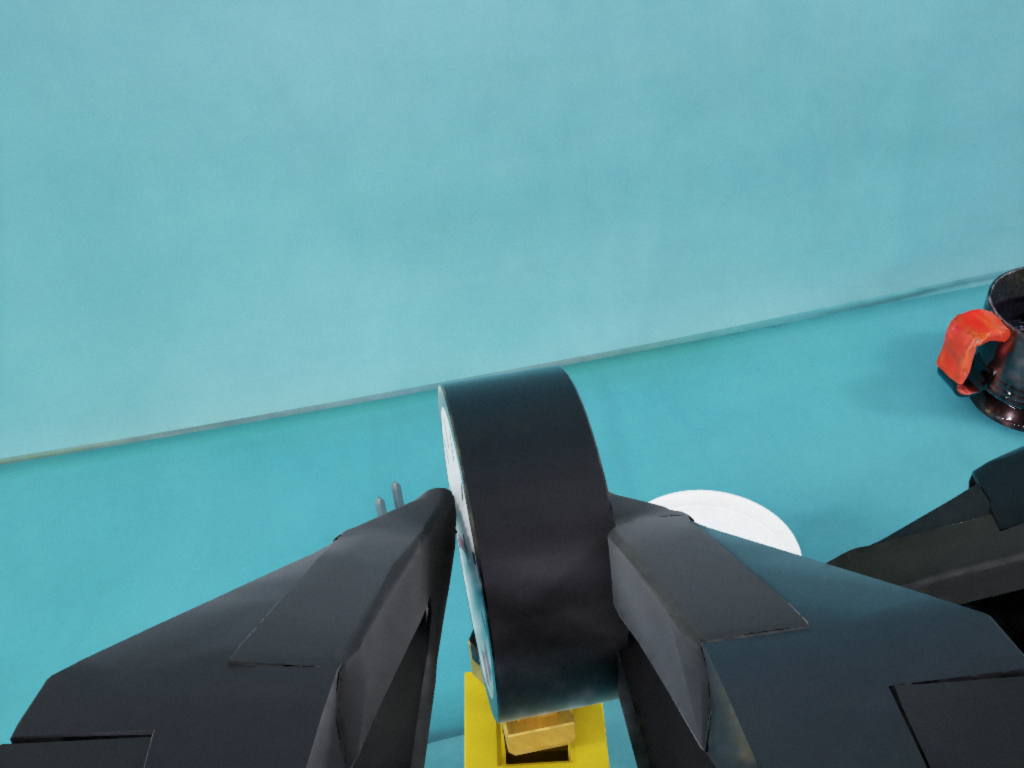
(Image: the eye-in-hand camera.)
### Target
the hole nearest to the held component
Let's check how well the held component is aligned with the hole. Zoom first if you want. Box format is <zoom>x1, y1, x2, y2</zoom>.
<zoom>410, 528, 650, 768</zoom>
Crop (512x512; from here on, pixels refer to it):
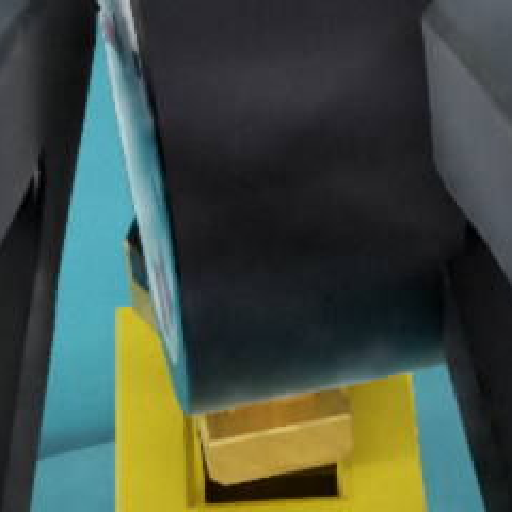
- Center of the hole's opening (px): (265, 427)
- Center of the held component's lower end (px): (267, 422)
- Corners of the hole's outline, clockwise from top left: (188, 364), (335, 356), (347, 494), (192, 503)
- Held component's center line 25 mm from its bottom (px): (258, 244)
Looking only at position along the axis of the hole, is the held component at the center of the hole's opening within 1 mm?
No
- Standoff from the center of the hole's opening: 0.42 cm
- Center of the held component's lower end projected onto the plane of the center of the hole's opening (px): (269, 447)
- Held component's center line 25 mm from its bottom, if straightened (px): (255, 253)
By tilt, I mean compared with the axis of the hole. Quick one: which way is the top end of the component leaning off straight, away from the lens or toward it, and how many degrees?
Away from the lens, 2°
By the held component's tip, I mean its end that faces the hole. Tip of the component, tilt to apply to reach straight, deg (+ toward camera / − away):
-2°
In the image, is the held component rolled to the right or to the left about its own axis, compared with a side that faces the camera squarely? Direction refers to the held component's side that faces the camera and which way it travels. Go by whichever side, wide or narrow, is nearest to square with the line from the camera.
Right
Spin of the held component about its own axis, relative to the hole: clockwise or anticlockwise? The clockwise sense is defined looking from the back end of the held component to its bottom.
Anticlockwise
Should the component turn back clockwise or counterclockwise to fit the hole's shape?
clockwise
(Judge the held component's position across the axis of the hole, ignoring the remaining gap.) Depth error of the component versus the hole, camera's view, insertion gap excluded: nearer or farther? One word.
nearer
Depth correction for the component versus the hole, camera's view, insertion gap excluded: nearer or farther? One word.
farther
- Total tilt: 2°
